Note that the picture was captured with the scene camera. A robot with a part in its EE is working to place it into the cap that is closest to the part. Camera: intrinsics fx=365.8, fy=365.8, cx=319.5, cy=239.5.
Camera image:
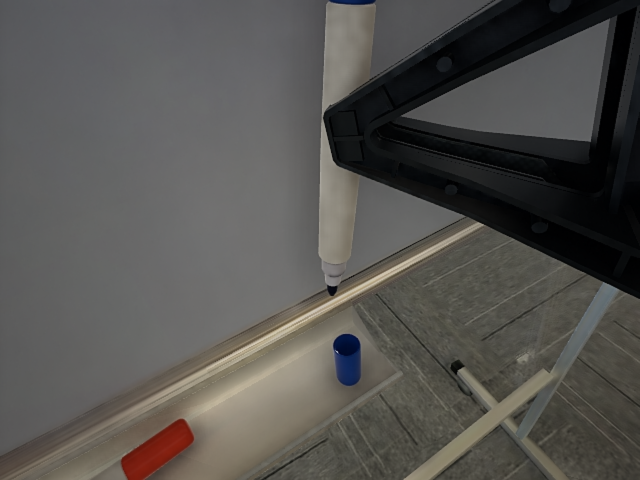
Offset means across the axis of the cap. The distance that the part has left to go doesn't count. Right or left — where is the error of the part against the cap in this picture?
Left

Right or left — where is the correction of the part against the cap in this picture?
Right

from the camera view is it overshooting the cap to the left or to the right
to the left

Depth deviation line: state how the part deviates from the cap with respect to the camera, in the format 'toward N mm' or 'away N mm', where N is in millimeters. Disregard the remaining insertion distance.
away 9.1 mm

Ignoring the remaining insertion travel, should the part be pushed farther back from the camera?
No.

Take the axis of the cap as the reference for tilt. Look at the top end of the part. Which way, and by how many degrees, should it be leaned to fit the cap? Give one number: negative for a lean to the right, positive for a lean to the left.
+6°

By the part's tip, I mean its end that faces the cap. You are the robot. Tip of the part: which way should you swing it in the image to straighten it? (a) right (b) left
a

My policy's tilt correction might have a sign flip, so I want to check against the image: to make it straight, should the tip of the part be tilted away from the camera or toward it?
The tip should be tilted away from the camera.
